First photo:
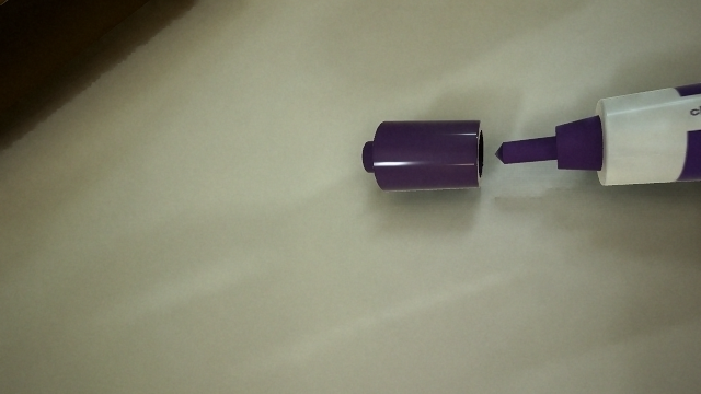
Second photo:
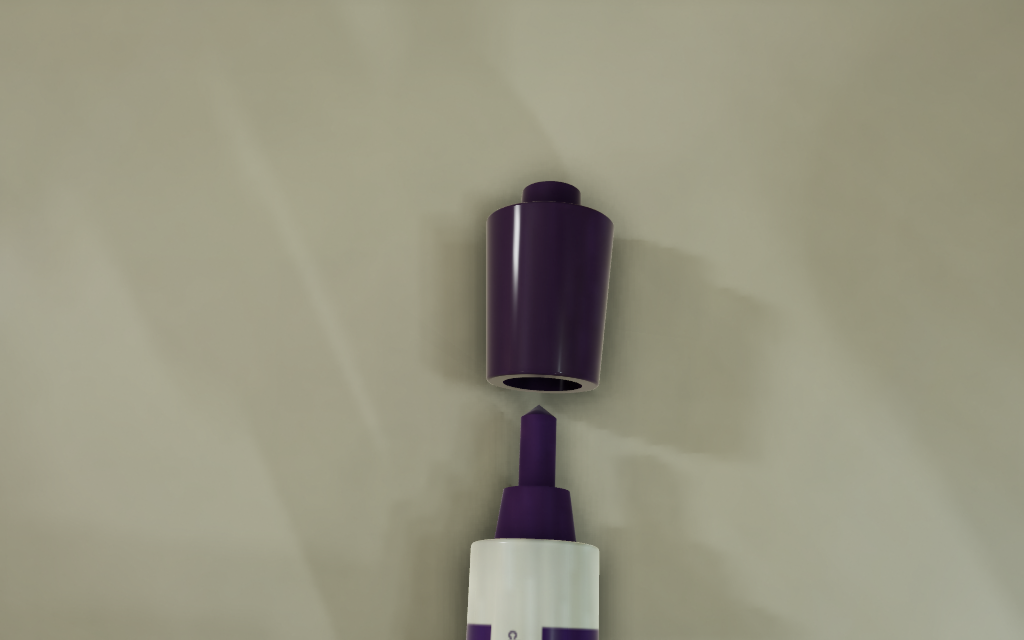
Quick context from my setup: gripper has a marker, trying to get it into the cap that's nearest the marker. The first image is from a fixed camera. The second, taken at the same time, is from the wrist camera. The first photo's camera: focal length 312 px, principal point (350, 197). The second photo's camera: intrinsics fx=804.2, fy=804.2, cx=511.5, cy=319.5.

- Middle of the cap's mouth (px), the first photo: (480, 154)
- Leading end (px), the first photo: (494, 154)
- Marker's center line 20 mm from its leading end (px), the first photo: (605, 142)
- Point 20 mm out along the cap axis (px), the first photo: (585, 151)
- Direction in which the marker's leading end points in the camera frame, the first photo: [-0.84, 0.04, 0.54]
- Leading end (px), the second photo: (539, 404)
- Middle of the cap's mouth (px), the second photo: (542, 384)
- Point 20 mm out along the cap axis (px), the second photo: (535, 530)
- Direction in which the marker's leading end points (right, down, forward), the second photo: [0.04, -0.93, 0.35]
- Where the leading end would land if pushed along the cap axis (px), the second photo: (540, 384)
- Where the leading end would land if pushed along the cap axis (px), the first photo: (480, 154)
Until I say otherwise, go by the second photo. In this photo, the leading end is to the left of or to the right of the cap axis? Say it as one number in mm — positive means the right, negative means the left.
-0.3
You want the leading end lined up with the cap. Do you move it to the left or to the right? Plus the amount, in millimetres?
0.3 mm right
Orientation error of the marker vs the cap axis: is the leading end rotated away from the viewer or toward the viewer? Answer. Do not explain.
Away
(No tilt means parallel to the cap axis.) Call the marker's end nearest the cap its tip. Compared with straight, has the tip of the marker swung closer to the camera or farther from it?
farther
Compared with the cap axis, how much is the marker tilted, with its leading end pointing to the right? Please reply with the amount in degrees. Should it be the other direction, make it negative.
-1
